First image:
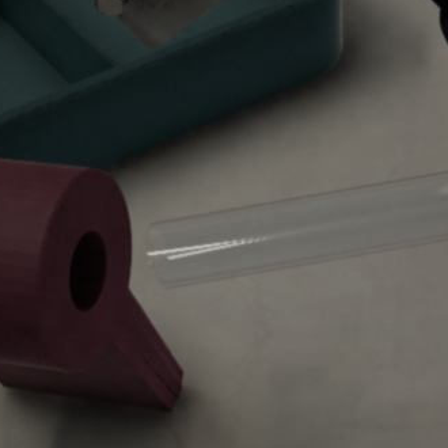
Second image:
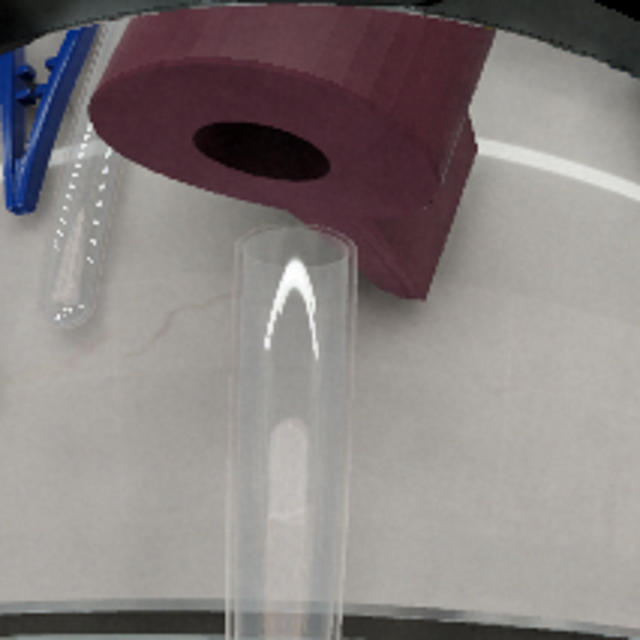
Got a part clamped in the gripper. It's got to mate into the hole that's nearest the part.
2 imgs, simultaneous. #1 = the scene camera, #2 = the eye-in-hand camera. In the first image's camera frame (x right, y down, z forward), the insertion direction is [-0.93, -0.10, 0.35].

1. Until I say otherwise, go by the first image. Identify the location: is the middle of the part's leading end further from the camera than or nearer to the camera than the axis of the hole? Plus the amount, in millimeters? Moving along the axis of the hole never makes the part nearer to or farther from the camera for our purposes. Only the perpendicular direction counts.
6 mm further
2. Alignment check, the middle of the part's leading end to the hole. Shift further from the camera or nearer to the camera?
Nearer
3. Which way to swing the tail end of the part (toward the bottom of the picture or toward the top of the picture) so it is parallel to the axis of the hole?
Down
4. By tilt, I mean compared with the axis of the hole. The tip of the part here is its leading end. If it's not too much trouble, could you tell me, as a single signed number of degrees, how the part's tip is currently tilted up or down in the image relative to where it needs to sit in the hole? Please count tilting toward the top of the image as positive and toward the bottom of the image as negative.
-16.1°
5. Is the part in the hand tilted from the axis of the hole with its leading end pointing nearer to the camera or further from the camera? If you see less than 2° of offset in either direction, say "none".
Nearer
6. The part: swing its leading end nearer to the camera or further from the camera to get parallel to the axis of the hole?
Further
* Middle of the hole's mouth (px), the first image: [88, 270]
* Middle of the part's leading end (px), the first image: [157, 256]
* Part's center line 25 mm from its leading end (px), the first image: [275, 235]
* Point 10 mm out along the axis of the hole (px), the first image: [133, 276]
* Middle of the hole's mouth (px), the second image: [261, 153]
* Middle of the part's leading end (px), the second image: [295, 248]
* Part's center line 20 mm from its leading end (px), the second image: [290, 403]
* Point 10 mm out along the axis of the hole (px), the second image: [236, 219]
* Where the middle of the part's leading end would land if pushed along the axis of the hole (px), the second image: [325, 167]
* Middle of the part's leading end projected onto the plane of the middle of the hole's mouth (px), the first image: [103, 249]
